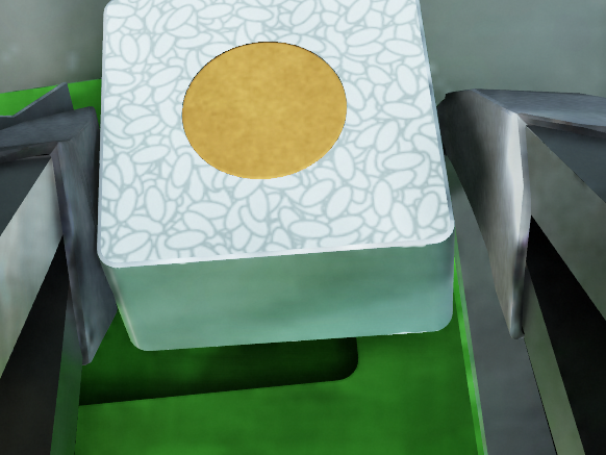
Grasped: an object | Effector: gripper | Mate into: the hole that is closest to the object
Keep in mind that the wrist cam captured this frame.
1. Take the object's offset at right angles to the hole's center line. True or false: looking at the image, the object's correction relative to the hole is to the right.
False
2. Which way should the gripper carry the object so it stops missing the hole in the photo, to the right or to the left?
It should carry it to the left.
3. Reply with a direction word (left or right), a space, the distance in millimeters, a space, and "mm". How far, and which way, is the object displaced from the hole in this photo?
right 12.1 mm
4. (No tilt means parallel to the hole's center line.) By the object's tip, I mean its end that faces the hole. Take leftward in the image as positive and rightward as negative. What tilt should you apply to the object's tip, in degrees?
-5.2°
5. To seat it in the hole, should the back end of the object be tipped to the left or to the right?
left
